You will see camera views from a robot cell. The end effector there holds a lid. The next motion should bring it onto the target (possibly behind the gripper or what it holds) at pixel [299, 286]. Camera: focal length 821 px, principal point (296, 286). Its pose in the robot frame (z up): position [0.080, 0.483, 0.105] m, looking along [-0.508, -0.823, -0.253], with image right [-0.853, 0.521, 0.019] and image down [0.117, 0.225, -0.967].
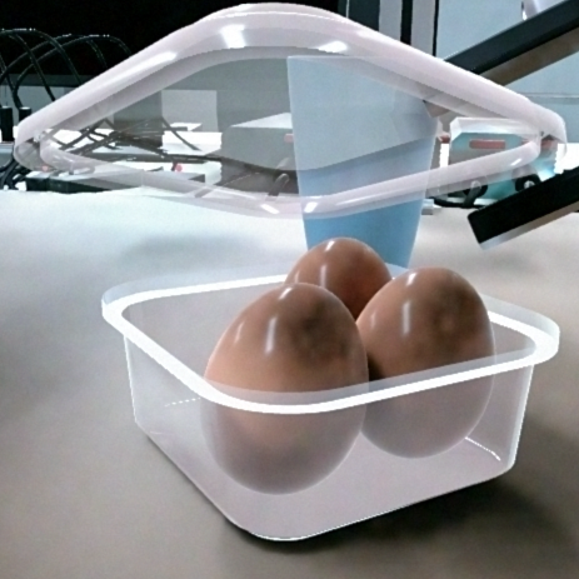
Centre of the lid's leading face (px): (285, 161)
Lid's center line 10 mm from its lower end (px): (286, 119)
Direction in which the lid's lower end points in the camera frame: [-0.01, 0.99, -0.13]
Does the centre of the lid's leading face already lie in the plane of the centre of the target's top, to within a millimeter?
No
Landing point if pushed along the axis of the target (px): (283, 290)
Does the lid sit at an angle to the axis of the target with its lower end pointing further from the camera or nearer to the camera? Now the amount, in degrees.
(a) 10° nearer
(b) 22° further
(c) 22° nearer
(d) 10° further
c
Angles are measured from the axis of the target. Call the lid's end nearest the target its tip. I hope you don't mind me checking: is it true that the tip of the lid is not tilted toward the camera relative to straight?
No
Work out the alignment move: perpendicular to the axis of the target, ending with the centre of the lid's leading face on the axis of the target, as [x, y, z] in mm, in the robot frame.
[-4.9, -1.1, 0.0]
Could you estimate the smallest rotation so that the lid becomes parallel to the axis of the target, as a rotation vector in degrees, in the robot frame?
[-19, 11, 0]
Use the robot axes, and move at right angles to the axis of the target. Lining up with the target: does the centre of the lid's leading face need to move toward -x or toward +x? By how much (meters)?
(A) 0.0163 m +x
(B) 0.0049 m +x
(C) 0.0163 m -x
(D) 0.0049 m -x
D
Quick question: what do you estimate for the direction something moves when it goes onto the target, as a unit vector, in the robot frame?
[0.00, 0.00, -1.00]
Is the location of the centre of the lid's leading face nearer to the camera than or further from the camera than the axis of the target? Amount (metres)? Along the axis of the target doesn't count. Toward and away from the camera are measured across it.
Nearer, 0.0035 m
